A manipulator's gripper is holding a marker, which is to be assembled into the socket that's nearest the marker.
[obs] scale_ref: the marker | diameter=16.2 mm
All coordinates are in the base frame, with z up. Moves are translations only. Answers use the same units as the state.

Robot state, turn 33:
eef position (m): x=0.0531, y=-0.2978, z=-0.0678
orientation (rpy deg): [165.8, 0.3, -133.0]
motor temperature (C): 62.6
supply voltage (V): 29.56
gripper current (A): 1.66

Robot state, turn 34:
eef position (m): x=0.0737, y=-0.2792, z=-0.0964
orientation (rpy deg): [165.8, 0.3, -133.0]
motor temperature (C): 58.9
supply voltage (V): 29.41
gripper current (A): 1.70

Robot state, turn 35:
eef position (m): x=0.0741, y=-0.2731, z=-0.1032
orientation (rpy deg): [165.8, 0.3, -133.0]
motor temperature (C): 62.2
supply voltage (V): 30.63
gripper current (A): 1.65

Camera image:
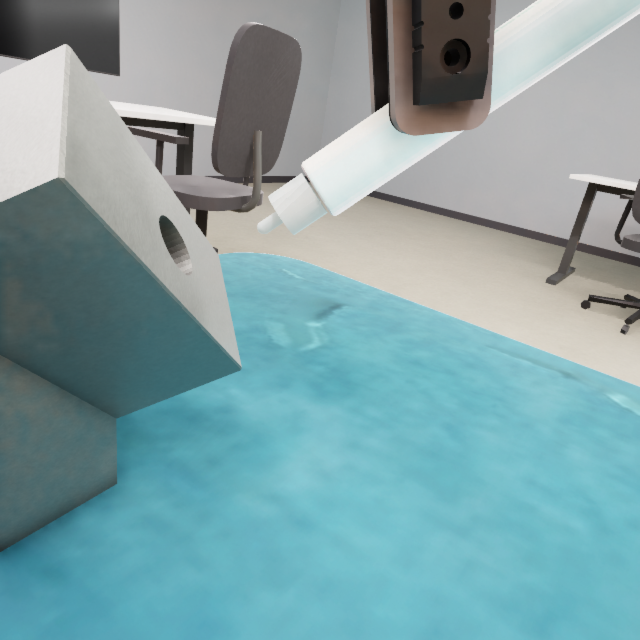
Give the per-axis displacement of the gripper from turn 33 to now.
x=0.0210, y=0.0247, z=-0.0354
